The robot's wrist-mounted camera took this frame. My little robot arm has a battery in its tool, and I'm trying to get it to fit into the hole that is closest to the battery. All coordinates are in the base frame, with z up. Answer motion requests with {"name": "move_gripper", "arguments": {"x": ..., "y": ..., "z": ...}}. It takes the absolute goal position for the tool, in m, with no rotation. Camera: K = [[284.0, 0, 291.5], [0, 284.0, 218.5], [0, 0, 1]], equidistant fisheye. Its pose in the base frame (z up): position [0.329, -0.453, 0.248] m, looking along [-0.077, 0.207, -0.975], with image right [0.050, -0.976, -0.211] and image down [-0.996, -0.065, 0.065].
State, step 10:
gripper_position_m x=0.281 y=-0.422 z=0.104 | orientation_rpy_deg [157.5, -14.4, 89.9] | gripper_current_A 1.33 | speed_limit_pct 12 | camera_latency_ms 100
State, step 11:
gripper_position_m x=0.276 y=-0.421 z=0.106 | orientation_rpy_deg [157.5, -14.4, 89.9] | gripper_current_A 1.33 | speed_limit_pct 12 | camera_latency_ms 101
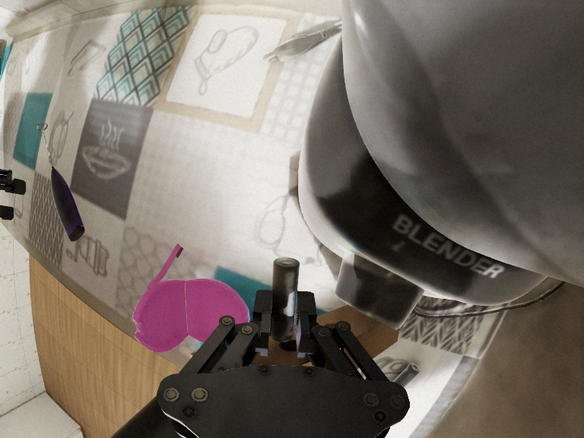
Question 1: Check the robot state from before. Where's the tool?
x=0.276 y=-0.421 z=0.106
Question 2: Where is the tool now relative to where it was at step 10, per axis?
x=-0.005 y=0.001 z=0.002
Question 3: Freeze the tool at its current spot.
{"name": "move_gripper", "arguments": {"x": 0.276, "y": -0.421, "z": 0.106}}
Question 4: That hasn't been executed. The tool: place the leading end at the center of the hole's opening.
{"name": "move_gripper", "arguments": {"x": 0.269, "y": -0.426, "z": 0.103}}
